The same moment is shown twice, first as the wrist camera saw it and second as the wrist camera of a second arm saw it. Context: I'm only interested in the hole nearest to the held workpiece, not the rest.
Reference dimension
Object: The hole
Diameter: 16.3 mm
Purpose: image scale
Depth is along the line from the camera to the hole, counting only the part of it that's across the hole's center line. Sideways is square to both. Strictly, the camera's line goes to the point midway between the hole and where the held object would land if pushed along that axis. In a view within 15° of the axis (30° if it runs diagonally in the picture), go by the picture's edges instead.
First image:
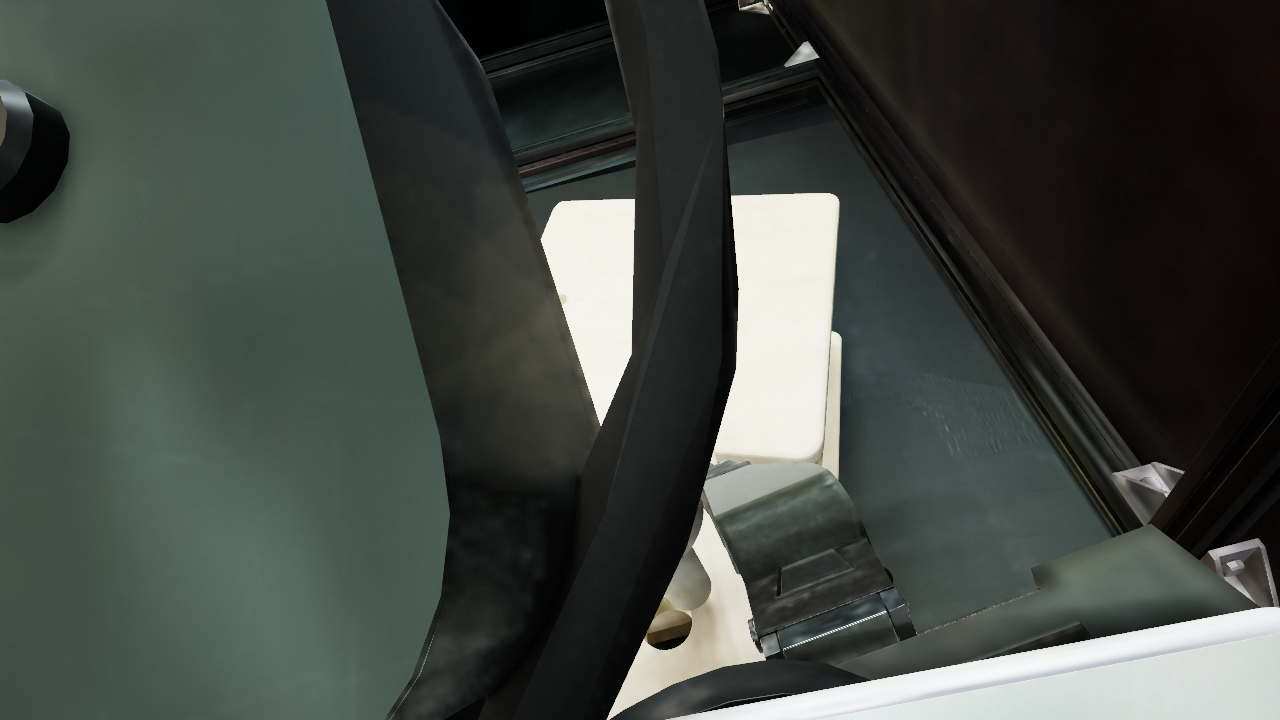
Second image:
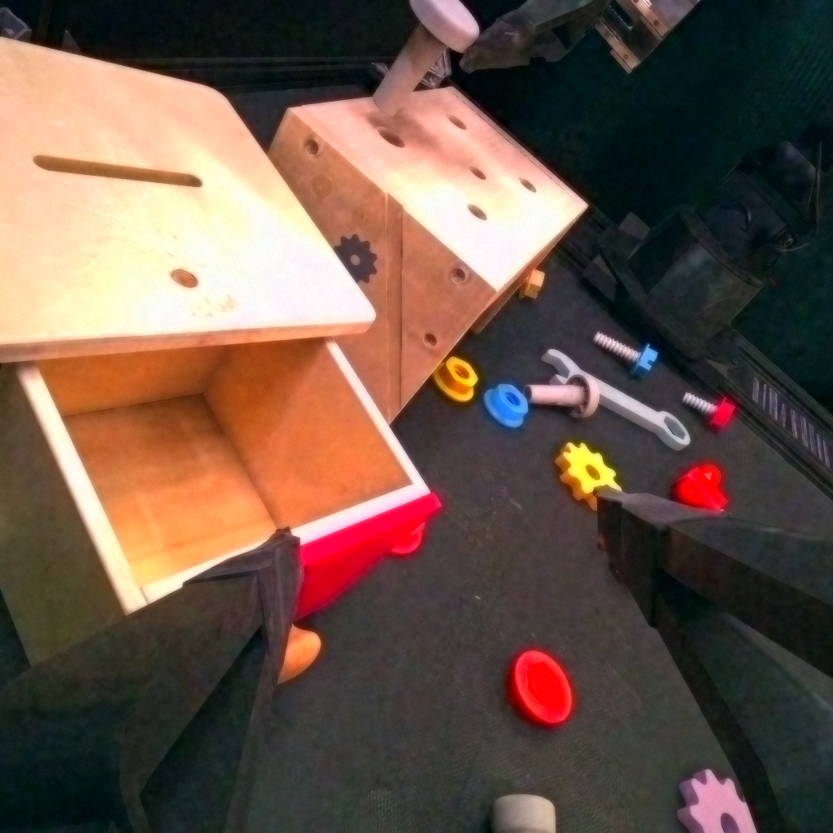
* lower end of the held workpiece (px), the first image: (689, 588)
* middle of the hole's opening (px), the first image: (665, 622)
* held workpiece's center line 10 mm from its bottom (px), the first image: (679, 574)
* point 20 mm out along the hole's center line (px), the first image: (653, 598)
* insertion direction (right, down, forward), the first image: [0.21, 0.62, 0.76]
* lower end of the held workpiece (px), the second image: (383, 105)
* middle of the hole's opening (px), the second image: (391, 137)
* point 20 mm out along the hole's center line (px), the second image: (411, 102)
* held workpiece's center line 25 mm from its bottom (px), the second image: (412, 63)
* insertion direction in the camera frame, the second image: [-0.53, 0.61, 0.60]
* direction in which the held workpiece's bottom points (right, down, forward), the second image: [-0.59, 0.51, 0.63]
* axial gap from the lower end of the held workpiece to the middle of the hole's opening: 11.0 mm
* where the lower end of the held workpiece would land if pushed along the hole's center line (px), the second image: (372, 124)
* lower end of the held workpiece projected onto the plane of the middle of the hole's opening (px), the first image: (695, 602)

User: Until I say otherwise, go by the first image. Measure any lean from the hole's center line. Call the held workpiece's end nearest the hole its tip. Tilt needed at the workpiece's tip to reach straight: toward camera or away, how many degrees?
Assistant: Away, 4°

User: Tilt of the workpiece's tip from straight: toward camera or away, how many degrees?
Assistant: Toward, 4°

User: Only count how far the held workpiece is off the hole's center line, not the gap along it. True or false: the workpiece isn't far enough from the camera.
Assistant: False

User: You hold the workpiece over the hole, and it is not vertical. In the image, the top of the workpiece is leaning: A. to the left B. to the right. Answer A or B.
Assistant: A

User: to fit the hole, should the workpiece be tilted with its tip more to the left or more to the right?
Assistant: left

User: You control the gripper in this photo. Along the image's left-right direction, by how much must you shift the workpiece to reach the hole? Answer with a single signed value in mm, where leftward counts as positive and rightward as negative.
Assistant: +10.9 mm

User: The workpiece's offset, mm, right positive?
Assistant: 10.9 mm

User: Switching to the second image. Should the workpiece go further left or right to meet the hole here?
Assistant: right

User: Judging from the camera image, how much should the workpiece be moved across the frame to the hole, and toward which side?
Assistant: 11.0 mm toward the right
